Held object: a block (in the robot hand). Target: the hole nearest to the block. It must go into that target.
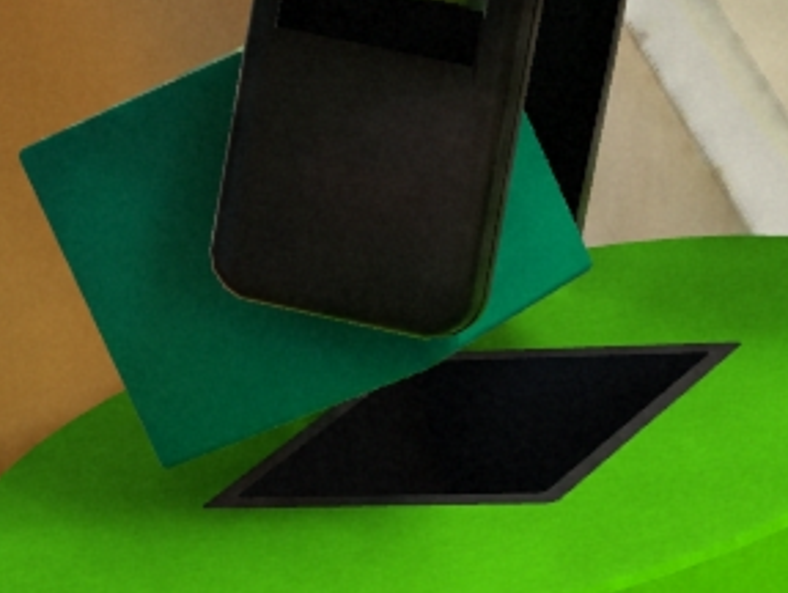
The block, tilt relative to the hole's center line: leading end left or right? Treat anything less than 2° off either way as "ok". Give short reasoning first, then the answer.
Leading end at (381, 369)
20 mm back along its center line: (281, 150)
If it were straight, that would be at (326, 144)
The difference has a component of 45.3 px left
At about 12.08 px/mm, that's 45.3 / 12.08 = 3.7 mm
Its back end leans asin(3.7 / 20) = 11° that way, so its leading end points right
Answer: right
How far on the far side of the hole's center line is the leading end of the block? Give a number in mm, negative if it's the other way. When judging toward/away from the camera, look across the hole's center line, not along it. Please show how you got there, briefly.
Leading end at (381, 369), hole at (474, 424)
Gap along the axis ≈ 7.1 mm
Pushed straight in, it lands at (400, 446)
Its miss has a component of 4.2 px toward the camera
Scale that way ≈ 3.78 px/mm
Offset = 4.2 / 3.78 = 1.1 mm
Answer: -1.1
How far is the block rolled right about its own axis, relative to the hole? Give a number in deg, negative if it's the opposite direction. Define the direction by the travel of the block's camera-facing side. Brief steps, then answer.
Across its leading end, its midline runs from (251, 419) to (516, 316)
Matched to the hole, that would run from (253, 418) to (514, 318)
So it's rolled about 2° right
Answer: 2
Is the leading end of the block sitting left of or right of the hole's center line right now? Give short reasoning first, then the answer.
Leading end at (381, 369), hole at (474, 424)
Gap along the axis ≈ 7.1 mm
Pushed straight in, it lands at (400, 446)
Its miss has a component of 77.6 px left
Scale that way ≈ 11.87 px/mm
Offset = 77.6 / 11.87 = 6.5 mm
Answer: left
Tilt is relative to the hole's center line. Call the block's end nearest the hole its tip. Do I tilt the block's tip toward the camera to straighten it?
No.
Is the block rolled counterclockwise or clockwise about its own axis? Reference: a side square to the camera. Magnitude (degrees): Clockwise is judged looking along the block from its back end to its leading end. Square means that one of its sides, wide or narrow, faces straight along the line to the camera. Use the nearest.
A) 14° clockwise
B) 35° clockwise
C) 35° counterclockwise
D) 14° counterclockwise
B
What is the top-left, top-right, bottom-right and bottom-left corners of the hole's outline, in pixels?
(233, 498), (411, 361), (711, 351), (544, 493)
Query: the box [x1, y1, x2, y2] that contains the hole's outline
[233, 351, 711, 498]
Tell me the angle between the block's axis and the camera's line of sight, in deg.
85
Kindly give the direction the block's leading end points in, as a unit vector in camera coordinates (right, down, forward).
[0.41, 0.90, 0.12]
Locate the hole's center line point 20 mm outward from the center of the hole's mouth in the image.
(421, 202)
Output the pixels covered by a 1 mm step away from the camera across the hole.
3.8
